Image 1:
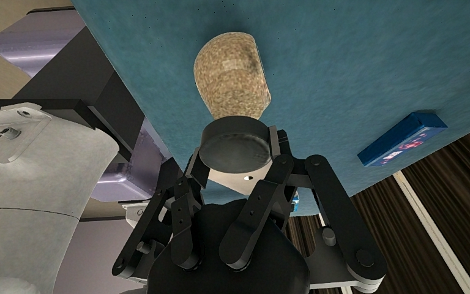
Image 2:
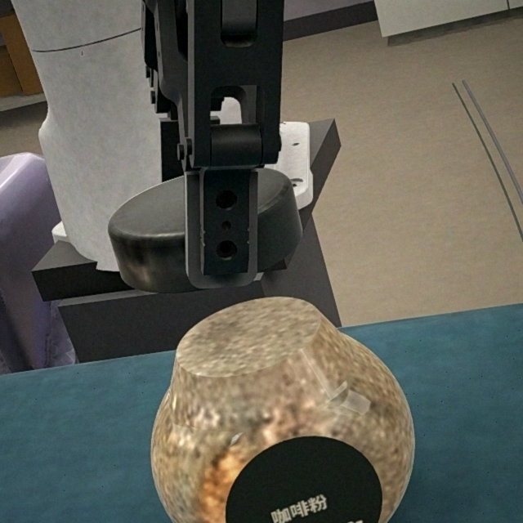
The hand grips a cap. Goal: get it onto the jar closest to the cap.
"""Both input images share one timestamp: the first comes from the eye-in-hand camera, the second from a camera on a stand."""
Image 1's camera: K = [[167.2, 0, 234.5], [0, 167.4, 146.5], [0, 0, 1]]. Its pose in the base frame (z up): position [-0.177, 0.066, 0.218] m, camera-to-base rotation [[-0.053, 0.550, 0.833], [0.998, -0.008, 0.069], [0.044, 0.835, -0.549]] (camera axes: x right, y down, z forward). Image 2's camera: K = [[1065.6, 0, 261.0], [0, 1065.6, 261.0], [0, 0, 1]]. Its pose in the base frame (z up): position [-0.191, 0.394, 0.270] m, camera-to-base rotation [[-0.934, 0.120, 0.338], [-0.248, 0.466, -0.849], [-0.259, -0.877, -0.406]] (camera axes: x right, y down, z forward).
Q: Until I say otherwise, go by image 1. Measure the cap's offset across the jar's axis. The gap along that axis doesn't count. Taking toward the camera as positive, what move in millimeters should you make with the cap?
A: 4.5 mm
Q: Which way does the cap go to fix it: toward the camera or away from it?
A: Toward the camera, 4.5 mm.
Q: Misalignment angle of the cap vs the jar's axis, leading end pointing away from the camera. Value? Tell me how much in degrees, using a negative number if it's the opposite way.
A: 2
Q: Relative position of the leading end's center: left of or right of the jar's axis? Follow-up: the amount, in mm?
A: left, 2.8 mm
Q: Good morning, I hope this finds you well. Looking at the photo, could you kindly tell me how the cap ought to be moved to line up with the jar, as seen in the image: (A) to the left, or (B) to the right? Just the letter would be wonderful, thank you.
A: B
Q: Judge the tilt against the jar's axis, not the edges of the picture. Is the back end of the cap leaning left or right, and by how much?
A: Left, 2°
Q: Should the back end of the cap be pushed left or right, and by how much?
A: Right, 2°
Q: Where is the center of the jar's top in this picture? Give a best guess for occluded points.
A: [237, 111]
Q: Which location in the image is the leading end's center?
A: [236, 140]
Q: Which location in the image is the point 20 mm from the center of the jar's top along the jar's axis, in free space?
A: [238, 126]
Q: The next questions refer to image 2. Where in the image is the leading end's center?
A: [211, 250]
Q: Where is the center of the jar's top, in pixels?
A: [248, 334]
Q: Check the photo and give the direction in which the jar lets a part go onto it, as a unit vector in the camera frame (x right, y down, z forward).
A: [0.26, 0.88, 0.41]
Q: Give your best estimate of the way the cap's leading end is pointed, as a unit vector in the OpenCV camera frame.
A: [0.21, 0.90, 0.39]
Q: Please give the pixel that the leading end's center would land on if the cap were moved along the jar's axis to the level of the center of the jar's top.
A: [237, 332]
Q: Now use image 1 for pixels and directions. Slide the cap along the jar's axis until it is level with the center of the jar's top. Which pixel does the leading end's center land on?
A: [234, 114]
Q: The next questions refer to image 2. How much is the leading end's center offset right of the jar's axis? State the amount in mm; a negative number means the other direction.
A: -3.4
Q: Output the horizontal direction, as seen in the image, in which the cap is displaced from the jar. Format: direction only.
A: left
